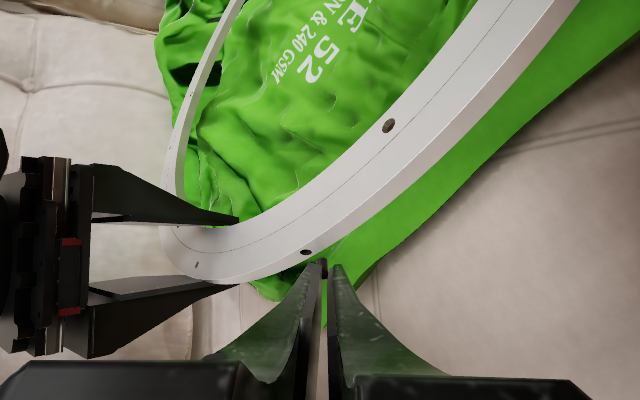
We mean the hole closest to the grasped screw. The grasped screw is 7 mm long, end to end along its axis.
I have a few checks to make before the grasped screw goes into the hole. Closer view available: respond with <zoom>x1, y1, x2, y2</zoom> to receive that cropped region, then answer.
<zoom>270, 210, 370, 310</zoom>
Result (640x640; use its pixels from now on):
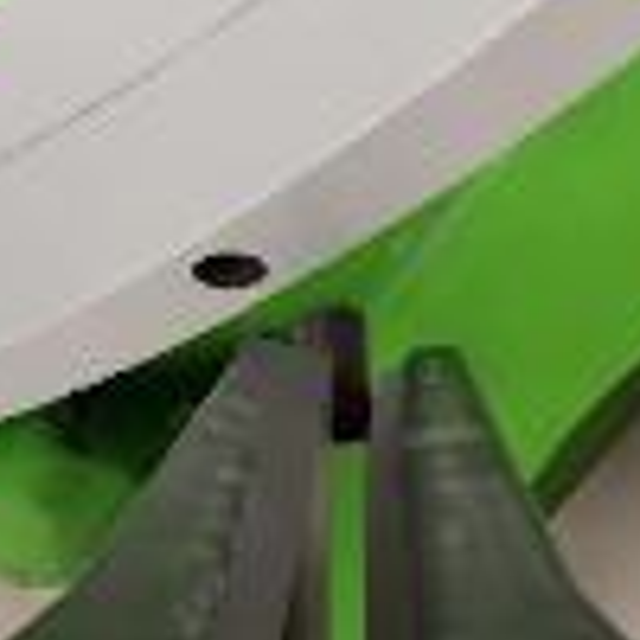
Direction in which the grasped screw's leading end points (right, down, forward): [-0.02, -0.75, 0.67]

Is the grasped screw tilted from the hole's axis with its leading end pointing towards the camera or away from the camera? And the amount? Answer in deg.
5.6° away

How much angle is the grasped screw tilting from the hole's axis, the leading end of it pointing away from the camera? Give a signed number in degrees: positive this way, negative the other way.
5.6
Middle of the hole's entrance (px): (229, 270)
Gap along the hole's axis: 1.8 mm

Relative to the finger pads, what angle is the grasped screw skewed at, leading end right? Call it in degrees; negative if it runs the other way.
-2.9
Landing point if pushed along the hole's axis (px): (332, 297)
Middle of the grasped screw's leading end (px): (332, 324)
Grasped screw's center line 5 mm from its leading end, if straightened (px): (333, 402)

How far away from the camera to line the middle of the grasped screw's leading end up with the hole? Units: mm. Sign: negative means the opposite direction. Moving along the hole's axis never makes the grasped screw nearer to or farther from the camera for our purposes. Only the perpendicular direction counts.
-3.2

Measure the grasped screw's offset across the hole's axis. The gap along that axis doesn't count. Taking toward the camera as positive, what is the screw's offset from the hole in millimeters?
-3.2 mm
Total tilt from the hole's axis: 5.6°
